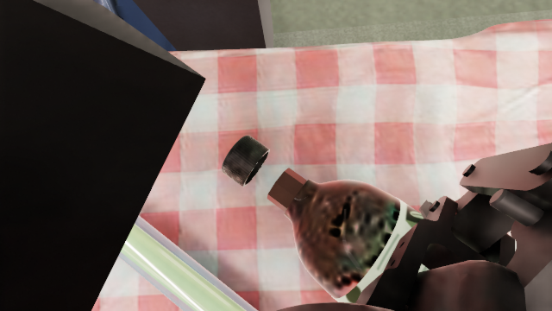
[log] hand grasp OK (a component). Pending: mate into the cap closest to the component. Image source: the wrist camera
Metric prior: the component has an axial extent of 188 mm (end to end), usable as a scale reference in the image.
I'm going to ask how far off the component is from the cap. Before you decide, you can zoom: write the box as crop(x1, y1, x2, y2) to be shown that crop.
crop(200, 60, 420, 280)
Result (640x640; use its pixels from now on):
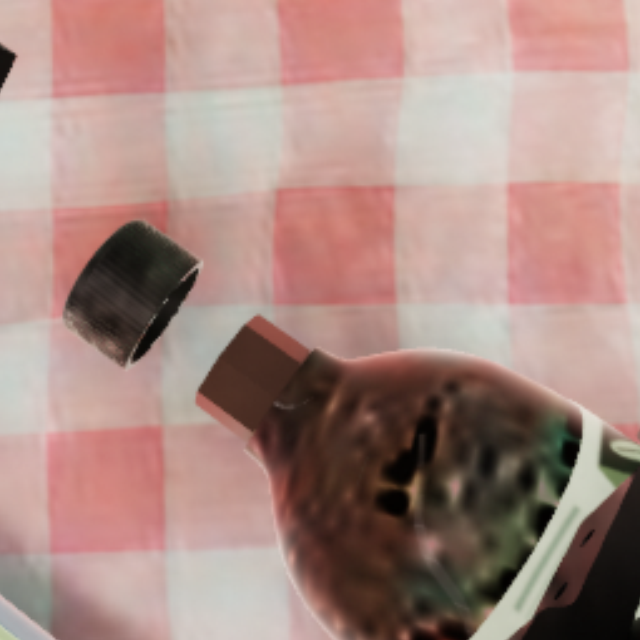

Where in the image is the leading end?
[226, 358]

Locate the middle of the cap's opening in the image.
[165, 316]

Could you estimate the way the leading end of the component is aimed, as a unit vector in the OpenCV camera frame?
[-0.80, -0.56, 0.21]

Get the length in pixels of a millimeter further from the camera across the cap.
0.6

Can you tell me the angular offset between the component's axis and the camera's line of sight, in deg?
82°

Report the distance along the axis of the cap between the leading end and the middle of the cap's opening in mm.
15.8 mm

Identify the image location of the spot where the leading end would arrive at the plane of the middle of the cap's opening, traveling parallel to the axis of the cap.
[166, 316]

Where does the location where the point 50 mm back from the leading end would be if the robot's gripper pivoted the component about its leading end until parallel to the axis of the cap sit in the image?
[424, 497]

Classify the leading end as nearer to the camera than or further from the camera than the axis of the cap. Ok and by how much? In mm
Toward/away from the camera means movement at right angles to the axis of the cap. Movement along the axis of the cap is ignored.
Unclear from this view: probably between 6.0 mm nearer and 12.0 mm further. I'd look again from closer, or from another side.

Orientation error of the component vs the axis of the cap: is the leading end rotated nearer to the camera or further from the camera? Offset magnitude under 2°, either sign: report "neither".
further

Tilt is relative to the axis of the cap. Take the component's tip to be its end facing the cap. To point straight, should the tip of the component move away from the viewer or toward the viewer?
toward

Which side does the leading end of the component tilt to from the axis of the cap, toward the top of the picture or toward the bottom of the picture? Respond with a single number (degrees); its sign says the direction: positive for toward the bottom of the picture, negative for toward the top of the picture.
-1
